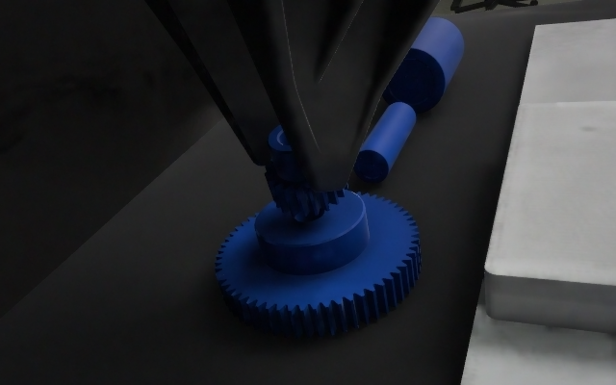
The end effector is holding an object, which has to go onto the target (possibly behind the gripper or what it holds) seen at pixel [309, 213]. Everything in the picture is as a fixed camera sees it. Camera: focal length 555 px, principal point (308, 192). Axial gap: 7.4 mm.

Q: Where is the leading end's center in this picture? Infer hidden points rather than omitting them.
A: (310, 190)
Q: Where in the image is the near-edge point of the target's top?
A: (314, 243)
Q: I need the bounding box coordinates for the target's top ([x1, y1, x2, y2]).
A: [254, 185, 364, 245]
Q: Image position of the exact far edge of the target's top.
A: (304, 188)
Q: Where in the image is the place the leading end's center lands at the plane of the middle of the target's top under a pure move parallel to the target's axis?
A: (315, 211)
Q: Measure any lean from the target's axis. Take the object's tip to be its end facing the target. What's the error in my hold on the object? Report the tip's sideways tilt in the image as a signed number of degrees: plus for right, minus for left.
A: 4°
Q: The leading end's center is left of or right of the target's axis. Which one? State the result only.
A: right
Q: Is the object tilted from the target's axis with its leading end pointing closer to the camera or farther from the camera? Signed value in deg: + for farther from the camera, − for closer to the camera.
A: 12
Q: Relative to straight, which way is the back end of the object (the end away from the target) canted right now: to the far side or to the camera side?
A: Camera side
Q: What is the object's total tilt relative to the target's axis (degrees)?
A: 13°
